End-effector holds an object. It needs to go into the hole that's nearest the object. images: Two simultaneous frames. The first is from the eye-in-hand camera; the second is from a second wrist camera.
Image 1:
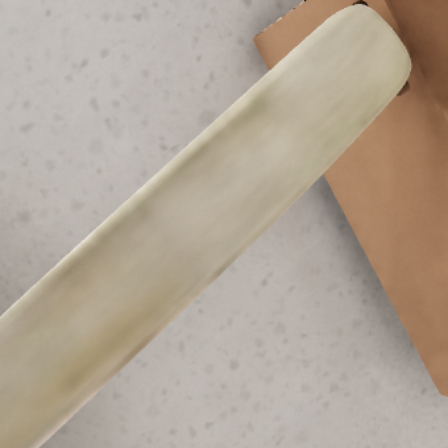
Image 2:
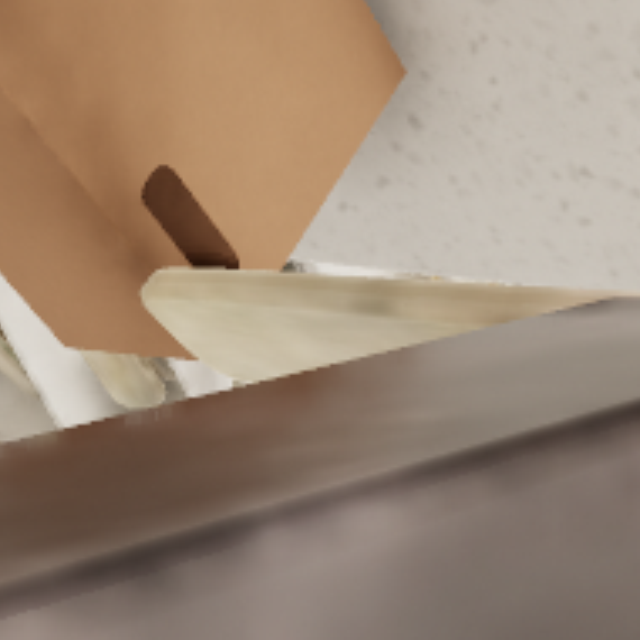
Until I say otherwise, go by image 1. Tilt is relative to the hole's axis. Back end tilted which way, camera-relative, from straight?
Toward the camera.
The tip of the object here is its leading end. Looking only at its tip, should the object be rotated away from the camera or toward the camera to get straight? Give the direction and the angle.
Toward the camera, 10.1°
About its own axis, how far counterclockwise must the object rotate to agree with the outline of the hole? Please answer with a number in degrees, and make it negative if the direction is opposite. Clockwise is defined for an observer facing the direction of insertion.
-1.0
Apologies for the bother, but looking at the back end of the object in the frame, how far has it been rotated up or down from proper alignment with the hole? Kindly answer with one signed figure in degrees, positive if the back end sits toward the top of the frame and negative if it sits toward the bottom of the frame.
-12.6°
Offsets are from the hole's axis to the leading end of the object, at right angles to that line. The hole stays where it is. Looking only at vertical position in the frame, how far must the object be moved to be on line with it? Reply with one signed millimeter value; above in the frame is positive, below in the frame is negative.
-3 mm
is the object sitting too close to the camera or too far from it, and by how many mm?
too close to the camera, 16 mm
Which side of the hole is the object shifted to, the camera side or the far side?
The camera side, 16 mm.
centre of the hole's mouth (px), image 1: (379, 48)
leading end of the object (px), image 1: (387, 31)
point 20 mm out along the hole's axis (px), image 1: (309, 87)
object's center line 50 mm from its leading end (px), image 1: (240, 173)
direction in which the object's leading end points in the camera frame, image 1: [0.72, -0.66, 0.23]
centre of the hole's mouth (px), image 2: (192, 230)
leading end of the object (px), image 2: (179, 322)
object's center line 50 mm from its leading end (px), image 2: (360, 341)
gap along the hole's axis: 6 mm
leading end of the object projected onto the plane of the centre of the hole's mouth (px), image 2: (150, 319)
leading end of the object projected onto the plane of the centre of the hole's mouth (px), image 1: (411, 18)
